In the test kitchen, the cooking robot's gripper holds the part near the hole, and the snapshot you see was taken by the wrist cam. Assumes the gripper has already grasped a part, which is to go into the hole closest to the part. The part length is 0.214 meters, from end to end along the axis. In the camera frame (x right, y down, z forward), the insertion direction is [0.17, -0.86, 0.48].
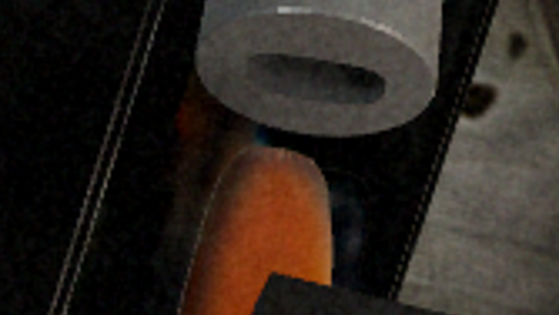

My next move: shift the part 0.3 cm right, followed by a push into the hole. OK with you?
No. Tilt the part's rear end 3° toward the camera, pivoting on its leading end. Then make that move, and slide it straight in.
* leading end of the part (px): (277, 155)
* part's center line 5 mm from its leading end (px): (272, 194)
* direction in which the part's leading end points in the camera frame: [0.15, -0.89, 0.43]
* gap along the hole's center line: 1.1 cm
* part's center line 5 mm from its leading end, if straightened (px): (271, 193)
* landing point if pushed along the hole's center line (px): (289, 77)
